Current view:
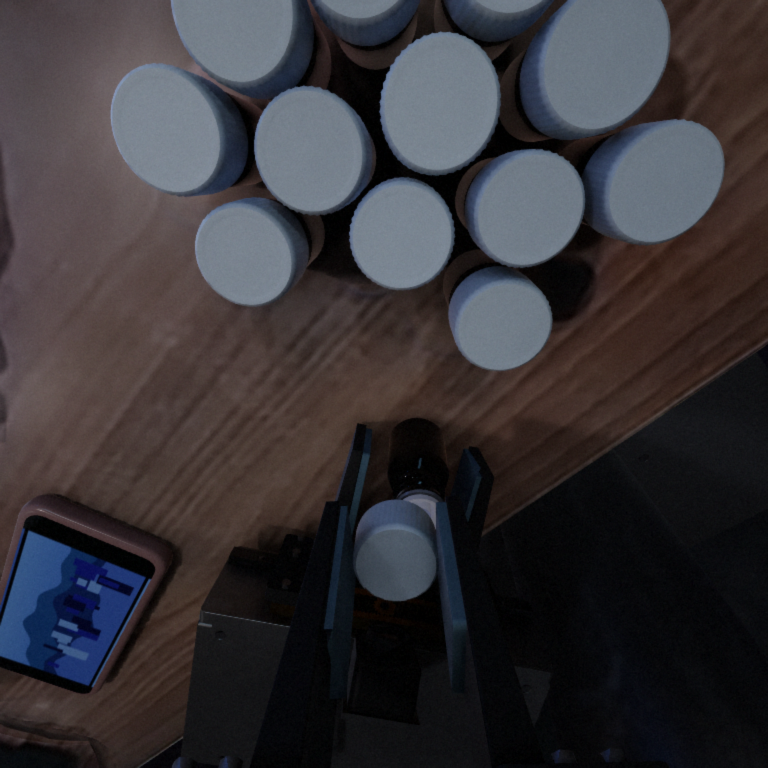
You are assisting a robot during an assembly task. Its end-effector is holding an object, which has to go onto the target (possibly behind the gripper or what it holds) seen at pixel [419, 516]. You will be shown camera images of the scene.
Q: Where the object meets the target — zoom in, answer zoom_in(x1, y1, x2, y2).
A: zoom_in(310, 460, 450, 600)
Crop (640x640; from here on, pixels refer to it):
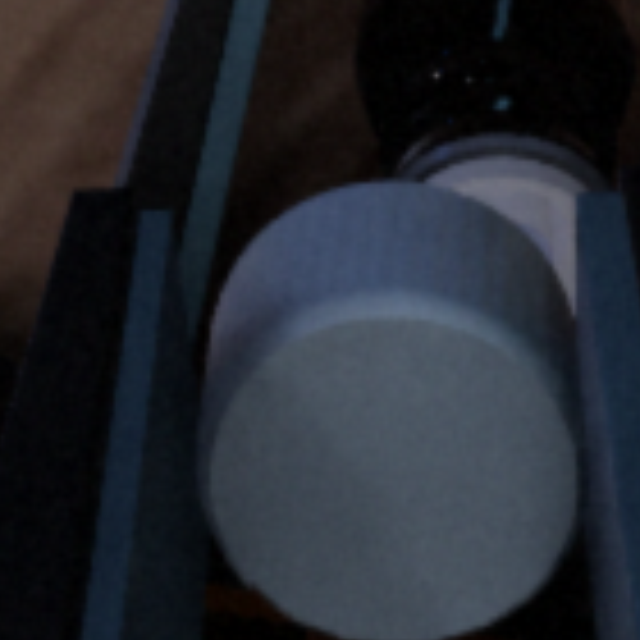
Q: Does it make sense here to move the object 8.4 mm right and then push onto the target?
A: No. Tilt the object's tail end 15 degrees away from the camera, pivoting on its leading end. Then make that move, and slide it straight on.
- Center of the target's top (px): (502, 259)
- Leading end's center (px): (394, 347)
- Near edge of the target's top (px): (503, 176)
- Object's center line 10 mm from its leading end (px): (393, 428)
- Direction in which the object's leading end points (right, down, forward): [0.03, -0.21, 0.98]
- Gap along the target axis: 9.1 mm
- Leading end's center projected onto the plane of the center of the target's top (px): (396, 257)
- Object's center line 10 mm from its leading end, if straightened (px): (391, 459)
